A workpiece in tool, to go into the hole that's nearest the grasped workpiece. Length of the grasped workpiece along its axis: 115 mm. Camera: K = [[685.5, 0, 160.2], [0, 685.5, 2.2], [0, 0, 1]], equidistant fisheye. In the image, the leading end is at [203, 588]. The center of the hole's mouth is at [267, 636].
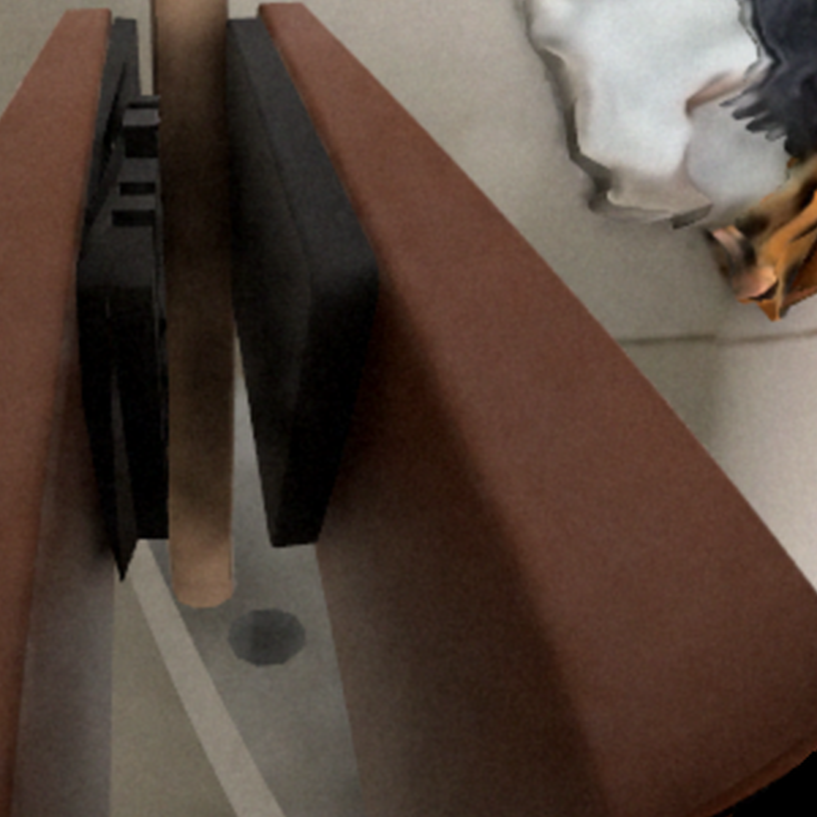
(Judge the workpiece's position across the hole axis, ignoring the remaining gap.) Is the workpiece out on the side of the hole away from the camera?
Yes
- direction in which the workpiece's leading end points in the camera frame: [0.04, 0.99, -0.09]
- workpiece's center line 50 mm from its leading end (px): [192, 186]
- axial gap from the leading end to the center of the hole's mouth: 6.3 mm
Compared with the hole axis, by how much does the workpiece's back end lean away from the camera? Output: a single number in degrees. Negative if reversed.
9
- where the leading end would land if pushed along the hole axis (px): [203, 615]
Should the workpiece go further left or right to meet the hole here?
right
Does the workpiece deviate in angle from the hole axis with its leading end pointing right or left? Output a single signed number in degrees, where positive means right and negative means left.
2
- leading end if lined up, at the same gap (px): [270, 609]
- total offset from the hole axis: 8.3 mm
